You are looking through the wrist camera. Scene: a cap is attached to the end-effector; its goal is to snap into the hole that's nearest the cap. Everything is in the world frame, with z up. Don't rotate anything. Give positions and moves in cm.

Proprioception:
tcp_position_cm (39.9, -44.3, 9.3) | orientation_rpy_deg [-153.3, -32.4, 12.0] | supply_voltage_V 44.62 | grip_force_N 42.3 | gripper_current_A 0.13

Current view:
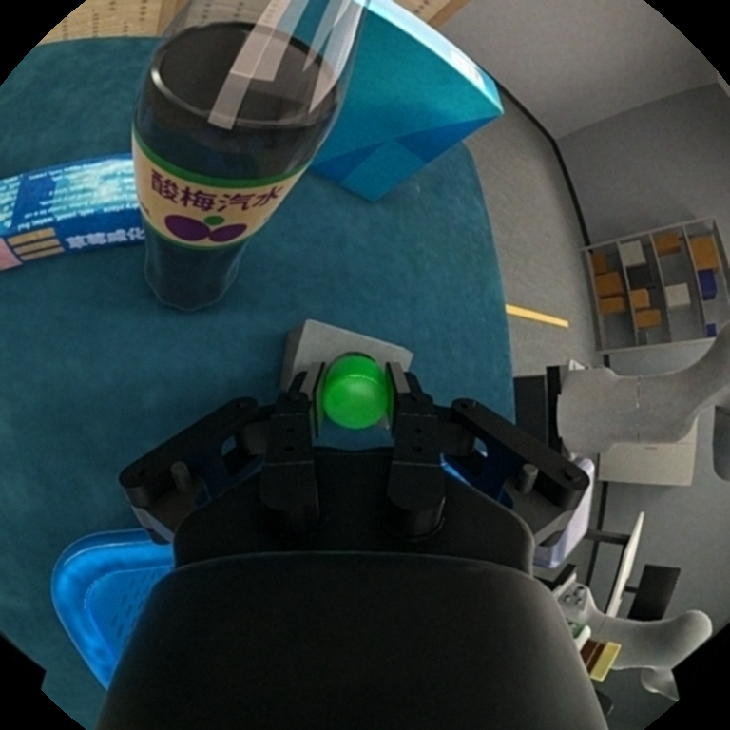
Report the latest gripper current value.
0.13 A
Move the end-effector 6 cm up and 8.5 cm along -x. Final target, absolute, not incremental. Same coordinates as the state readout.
(31.4, -44.3, 15.3)
